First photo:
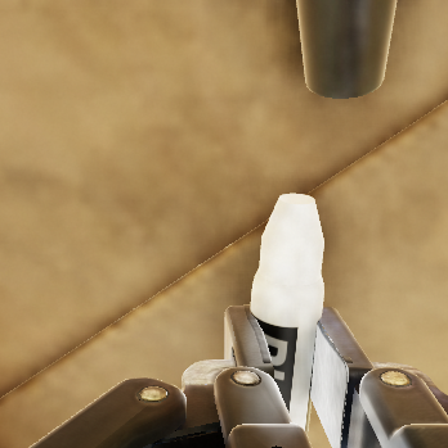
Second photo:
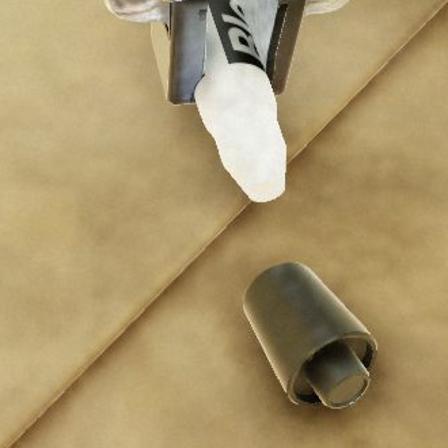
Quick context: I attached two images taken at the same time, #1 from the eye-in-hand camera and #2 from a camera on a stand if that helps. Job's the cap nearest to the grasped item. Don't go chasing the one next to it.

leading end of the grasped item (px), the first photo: [296, 198]
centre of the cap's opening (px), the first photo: [344, 80]
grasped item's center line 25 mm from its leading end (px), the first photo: [287, 296]
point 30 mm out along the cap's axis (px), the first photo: [340, 200]
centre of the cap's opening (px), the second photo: [278, 291]
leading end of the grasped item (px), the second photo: [266, 191]
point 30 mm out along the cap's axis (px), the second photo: [214, 201]
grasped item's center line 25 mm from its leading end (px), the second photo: [236, 102]
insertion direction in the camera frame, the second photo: [0.55, 0.66, -0.52]
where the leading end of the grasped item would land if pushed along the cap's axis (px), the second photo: [325, 267]
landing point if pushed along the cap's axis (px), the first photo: [294, 93]
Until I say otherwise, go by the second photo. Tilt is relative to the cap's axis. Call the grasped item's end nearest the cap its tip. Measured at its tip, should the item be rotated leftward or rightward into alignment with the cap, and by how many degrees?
Rightward, 16°
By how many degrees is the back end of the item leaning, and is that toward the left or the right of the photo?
16°, toward the right.
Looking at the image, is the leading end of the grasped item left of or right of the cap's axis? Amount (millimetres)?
10.5 mm right
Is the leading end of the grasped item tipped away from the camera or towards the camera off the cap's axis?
away
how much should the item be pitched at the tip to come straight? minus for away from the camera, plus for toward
+11°
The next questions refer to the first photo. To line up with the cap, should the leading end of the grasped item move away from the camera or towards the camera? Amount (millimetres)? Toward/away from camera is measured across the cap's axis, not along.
4.4 mm away
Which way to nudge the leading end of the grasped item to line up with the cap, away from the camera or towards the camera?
away
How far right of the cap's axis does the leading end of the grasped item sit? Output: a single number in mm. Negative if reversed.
-9.8
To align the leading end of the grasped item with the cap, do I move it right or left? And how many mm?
9.8 mm right
